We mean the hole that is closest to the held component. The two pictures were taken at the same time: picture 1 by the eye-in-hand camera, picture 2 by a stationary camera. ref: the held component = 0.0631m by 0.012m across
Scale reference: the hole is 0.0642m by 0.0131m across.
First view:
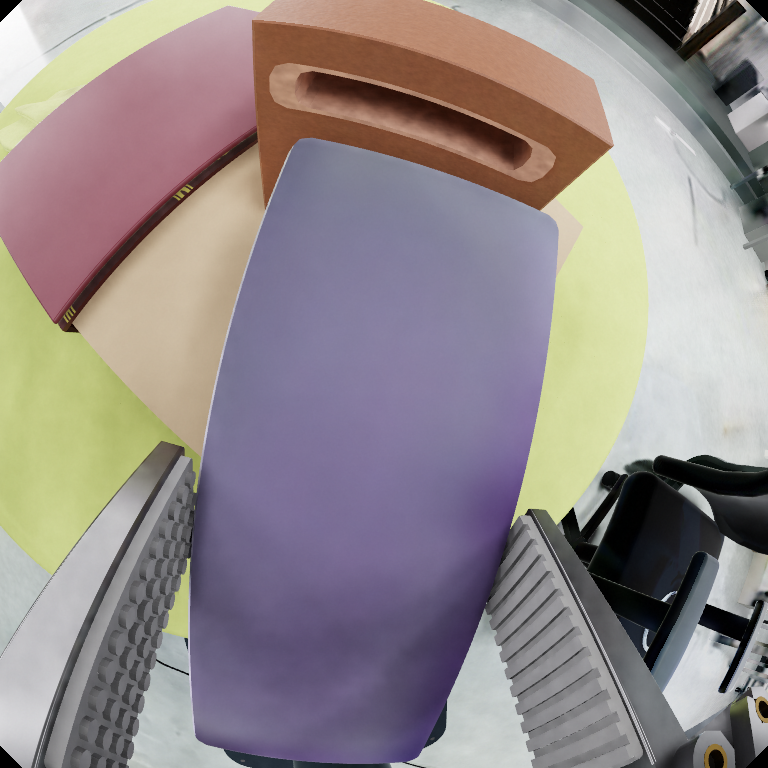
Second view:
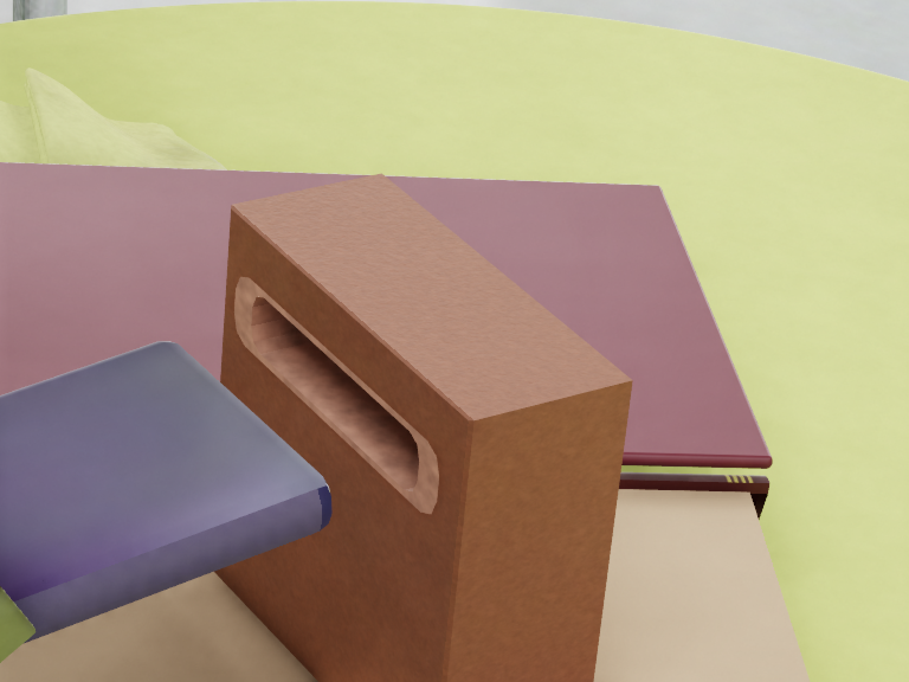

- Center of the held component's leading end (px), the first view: [433, 177]
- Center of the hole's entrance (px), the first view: [415, 116]
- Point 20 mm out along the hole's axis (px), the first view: [402, 167]
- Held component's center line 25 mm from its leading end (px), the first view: [412, 276]
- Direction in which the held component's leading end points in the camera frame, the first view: [0.21, -0.98, 0.06]
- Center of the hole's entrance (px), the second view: [332, 391]
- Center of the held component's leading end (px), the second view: [255, 427]
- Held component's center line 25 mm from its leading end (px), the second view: [139, 468]
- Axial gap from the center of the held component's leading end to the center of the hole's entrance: 21.4 mm
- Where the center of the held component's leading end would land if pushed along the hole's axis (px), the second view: [351, 403]
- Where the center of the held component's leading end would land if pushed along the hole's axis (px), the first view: [443, 122]
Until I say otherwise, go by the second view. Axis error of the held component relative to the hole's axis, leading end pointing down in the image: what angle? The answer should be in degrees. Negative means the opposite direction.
-6
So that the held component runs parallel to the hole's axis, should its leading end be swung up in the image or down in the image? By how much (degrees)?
6° down
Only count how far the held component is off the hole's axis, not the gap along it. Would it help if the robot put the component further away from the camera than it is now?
Yes
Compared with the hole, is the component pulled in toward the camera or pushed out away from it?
Pulled in
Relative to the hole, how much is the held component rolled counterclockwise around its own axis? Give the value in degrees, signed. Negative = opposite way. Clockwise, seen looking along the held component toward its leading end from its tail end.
1
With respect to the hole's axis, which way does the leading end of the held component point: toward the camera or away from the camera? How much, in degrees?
3° toward
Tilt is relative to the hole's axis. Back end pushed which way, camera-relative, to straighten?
Toward the camera.
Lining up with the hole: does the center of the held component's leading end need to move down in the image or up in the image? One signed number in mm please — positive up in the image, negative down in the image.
3.2
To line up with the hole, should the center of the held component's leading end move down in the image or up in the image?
Up
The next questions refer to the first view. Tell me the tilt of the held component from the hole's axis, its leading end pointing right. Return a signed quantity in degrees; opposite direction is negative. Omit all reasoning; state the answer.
0
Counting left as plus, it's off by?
-7.2 mm
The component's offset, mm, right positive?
7.2 mm
